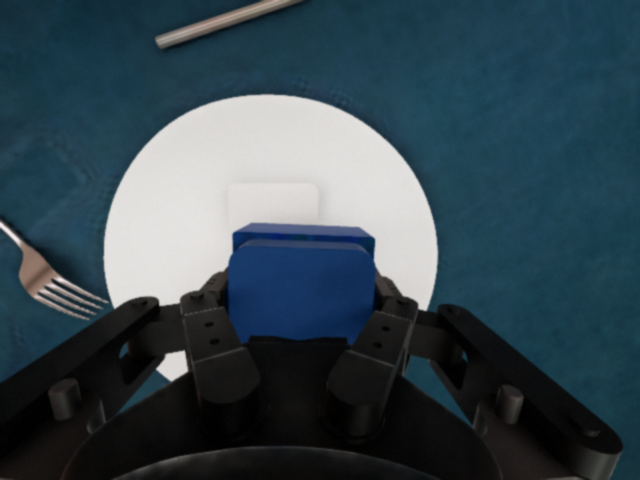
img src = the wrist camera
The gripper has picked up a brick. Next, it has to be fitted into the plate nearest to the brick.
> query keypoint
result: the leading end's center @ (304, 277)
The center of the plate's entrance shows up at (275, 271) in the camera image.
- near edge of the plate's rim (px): (310, 104)
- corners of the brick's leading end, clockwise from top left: (250, 222), (361, 226), (353, 329), (249, 326)
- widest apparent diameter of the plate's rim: 323 px
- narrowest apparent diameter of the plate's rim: 307 px
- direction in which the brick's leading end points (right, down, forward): [-0.03, -0.18, 0.98]
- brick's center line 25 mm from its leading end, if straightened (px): (303, 293)
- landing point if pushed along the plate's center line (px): (304, 274)
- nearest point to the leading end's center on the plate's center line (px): (273, 274)
